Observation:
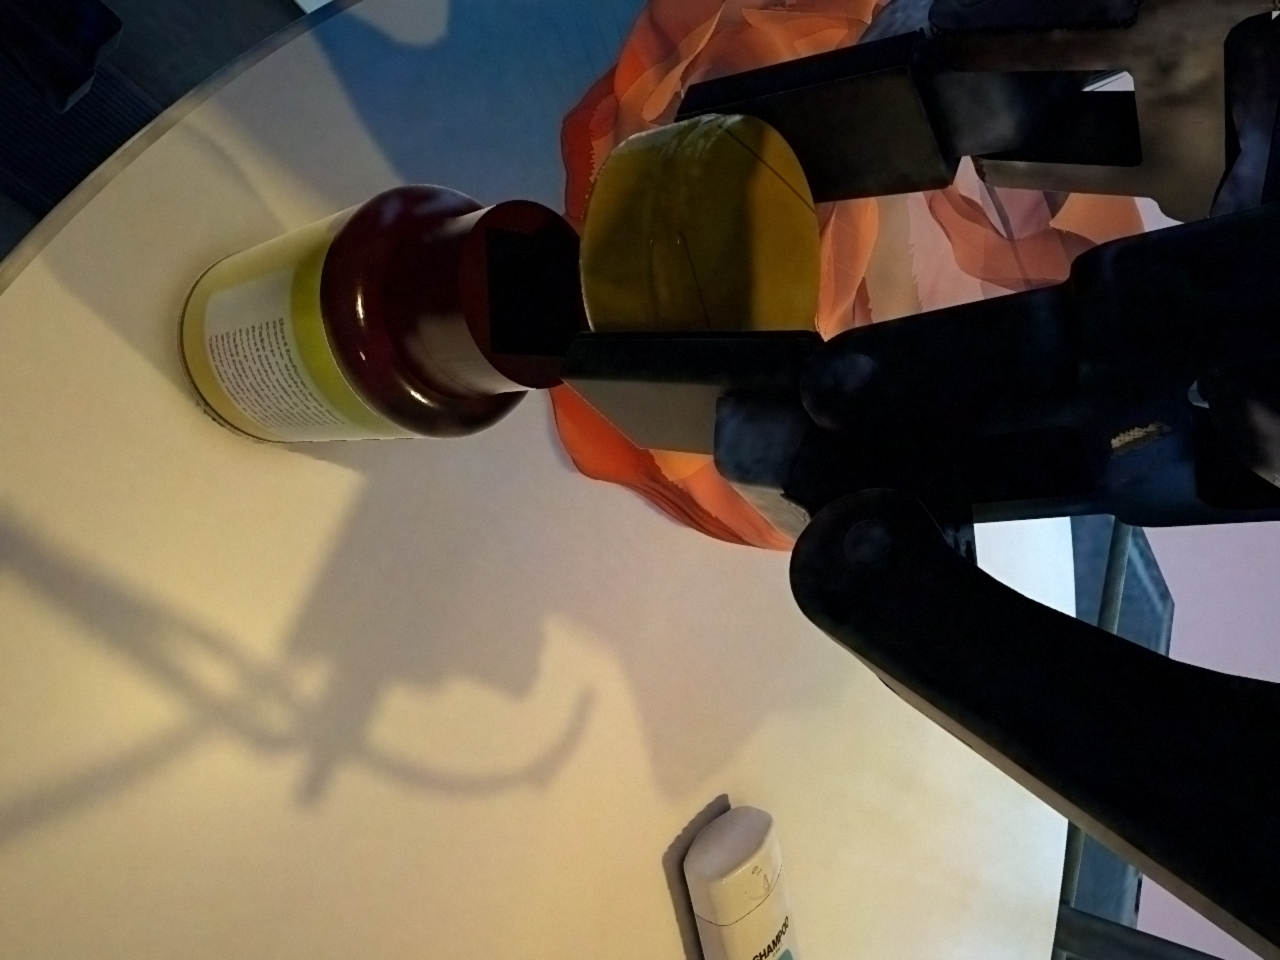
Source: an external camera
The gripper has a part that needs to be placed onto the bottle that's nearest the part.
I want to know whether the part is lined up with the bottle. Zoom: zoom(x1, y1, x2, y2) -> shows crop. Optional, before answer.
zoom(330, 50, 830, 550)
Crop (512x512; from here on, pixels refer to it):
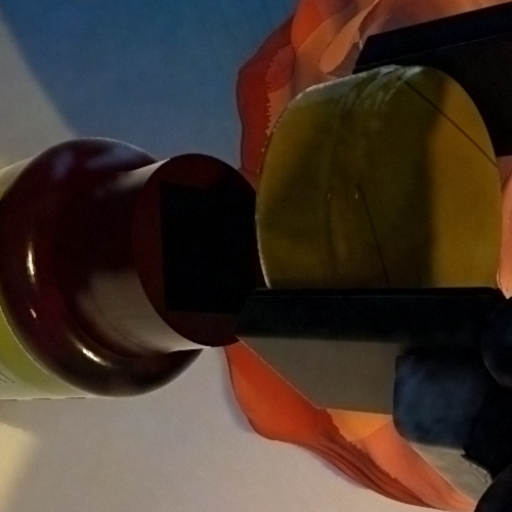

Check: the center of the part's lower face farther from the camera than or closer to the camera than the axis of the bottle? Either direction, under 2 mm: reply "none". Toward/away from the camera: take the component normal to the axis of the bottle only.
none

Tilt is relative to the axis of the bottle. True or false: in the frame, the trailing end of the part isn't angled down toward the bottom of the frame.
False

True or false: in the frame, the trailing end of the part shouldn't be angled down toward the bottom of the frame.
True

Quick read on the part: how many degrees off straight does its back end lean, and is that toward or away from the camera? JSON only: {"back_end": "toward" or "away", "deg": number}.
{"back_end": "away", "deg": 2}

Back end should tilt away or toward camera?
toward

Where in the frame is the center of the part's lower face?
x=346, y=226

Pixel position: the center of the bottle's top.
x=211, y=251

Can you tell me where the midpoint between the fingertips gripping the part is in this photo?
x=331, y=223

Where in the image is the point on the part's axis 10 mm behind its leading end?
x=403, y=222

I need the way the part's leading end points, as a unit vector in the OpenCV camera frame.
[-0.78, -0.10, 0.62]

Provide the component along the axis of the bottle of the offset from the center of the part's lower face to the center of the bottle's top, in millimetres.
30.1

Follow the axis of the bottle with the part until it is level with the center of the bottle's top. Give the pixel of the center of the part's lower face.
x=213, y=253
